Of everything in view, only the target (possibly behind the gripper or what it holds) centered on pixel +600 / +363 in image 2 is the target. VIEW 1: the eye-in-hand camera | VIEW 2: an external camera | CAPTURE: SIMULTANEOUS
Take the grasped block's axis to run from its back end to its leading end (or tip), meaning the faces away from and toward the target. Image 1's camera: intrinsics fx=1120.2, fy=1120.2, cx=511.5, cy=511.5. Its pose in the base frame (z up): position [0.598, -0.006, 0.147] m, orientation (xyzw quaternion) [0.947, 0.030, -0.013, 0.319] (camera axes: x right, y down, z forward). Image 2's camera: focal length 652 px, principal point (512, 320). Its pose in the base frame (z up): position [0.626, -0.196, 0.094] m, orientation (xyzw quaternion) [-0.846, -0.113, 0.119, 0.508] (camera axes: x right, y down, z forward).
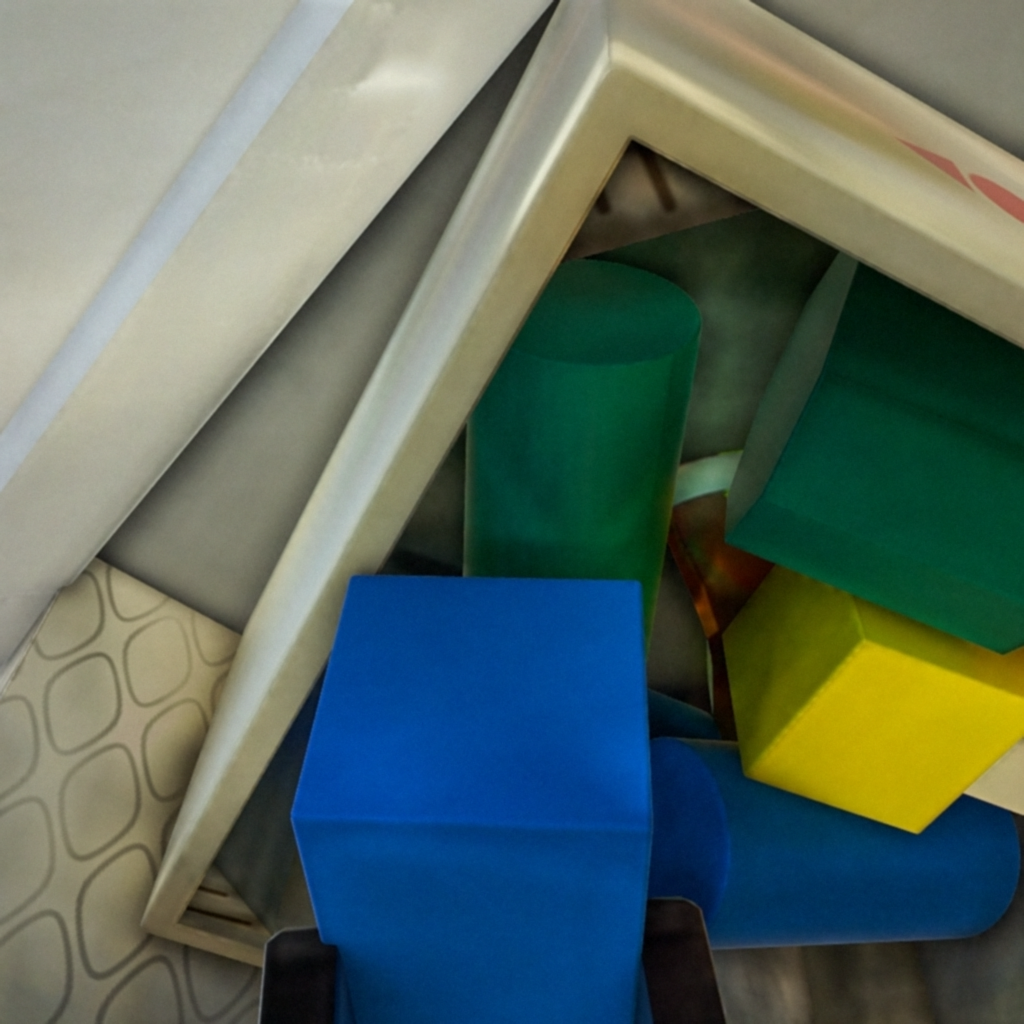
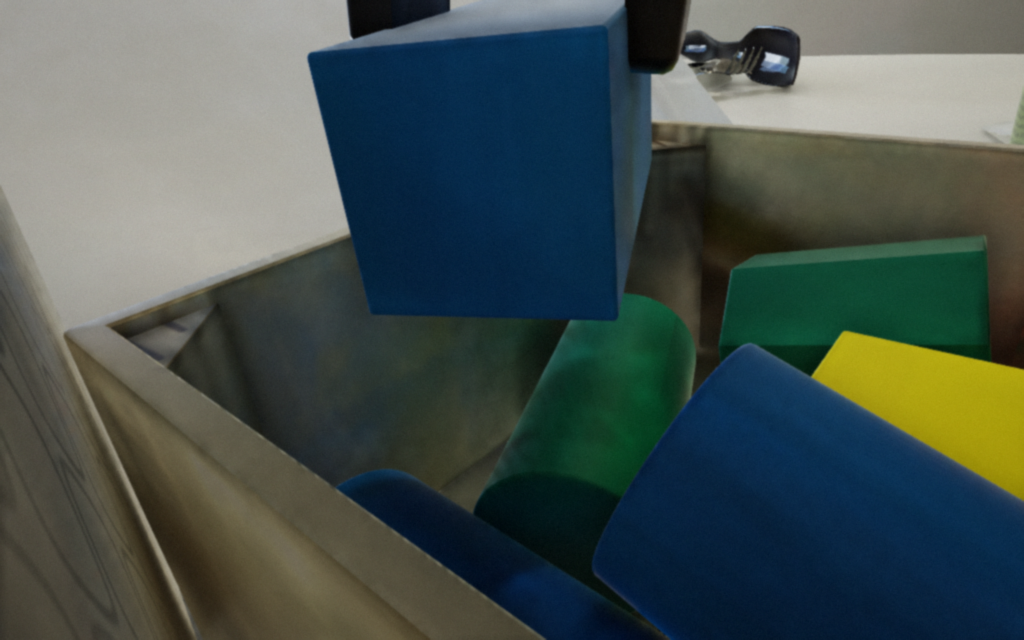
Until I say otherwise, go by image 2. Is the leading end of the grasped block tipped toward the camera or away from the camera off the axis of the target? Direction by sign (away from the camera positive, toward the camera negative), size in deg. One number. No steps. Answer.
+2

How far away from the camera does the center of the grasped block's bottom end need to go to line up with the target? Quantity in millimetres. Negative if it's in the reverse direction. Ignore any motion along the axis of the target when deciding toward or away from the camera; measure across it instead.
+5.4

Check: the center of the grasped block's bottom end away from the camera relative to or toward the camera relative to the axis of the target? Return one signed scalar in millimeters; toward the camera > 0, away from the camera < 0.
+5.4

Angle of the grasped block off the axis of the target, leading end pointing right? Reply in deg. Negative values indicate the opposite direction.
+1

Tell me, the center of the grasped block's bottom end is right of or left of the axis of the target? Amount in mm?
8.5 mm left

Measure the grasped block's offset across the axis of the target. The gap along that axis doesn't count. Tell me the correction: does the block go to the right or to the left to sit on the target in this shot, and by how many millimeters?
To the right, 8.5 millimeters

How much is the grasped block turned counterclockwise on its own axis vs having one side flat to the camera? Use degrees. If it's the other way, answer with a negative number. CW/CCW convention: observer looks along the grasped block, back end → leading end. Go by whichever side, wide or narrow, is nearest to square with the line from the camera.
-14

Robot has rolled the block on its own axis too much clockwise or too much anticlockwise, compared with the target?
anticlockwise

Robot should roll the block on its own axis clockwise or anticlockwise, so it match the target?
clockwise
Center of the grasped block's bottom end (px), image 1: (503, 762)
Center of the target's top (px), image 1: (568, 560)
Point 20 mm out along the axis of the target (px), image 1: (567, 669)
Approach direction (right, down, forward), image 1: [0.04, -0.60, 0.80]
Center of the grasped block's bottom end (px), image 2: (540, 222)
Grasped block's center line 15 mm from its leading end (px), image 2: (530, 120)
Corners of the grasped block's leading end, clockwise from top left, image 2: (497, 167), (652, 161), (618, 323), (368, 316)
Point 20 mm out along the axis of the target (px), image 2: (597, 257)
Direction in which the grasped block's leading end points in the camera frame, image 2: [0.11, 0.87, 0.48]
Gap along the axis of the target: 28.4 mm
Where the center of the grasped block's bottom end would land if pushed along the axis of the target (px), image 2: (551, 382)
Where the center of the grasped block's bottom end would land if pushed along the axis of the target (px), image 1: (513, 599)

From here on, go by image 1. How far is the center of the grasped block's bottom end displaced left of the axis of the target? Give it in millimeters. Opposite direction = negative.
+7.1
